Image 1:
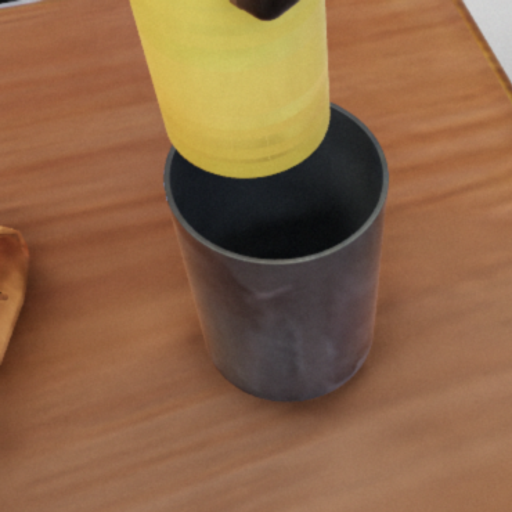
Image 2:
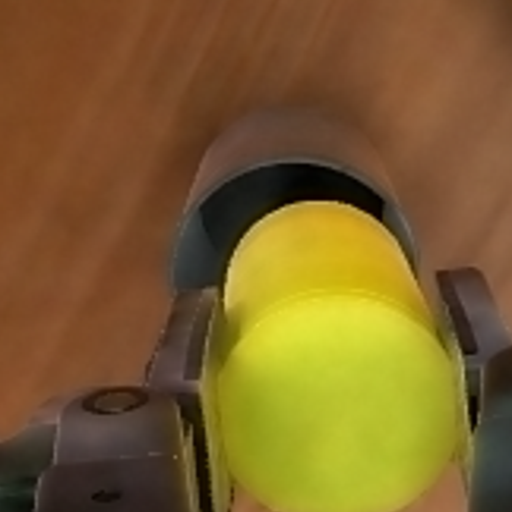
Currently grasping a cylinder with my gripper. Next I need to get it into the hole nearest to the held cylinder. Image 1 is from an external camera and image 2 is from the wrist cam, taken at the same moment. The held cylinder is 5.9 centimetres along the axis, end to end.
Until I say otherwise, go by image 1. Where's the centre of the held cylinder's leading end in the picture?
(248, 114)

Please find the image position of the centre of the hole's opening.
(278, 172)

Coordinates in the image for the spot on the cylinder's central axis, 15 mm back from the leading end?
(238, 52)

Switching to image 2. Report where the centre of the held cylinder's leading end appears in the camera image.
(318, 288)

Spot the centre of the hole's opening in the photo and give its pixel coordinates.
(294, 278)

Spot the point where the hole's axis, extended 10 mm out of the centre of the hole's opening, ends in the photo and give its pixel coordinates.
(295, 295)

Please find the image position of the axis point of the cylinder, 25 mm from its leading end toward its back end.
(325, 332)

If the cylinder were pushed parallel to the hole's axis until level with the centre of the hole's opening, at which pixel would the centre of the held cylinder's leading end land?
(315, 263)

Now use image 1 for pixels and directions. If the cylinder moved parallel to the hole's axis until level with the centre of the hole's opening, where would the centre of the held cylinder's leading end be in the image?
(254, 169)

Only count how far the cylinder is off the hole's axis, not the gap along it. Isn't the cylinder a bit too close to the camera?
No
